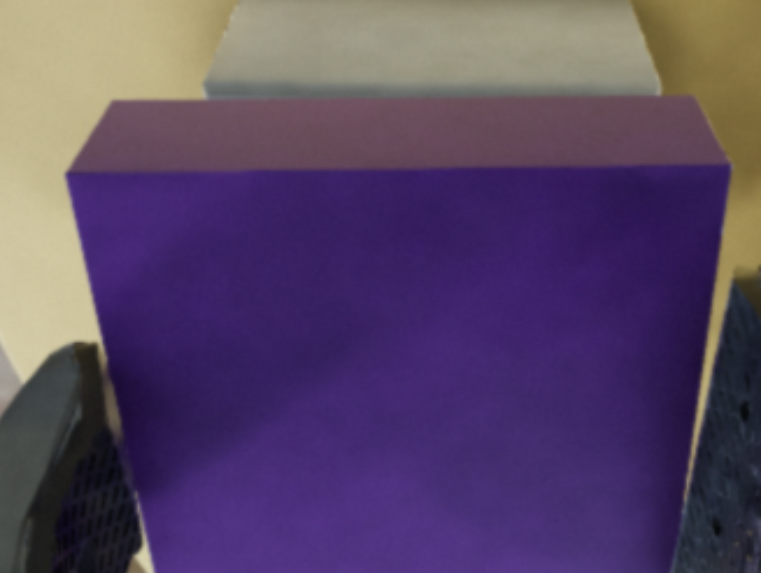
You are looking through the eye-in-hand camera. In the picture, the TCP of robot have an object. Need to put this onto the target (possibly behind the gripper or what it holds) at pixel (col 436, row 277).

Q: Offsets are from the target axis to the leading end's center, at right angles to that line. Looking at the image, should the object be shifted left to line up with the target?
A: No
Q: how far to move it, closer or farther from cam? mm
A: farther, 1 mm
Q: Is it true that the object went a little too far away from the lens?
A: No
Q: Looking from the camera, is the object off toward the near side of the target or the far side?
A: Near side
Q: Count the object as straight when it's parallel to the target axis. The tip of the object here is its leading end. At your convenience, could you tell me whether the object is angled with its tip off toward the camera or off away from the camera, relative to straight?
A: Away
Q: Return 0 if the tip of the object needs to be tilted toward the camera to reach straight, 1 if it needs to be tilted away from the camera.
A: 0
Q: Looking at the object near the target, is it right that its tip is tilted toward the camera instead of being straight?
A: No
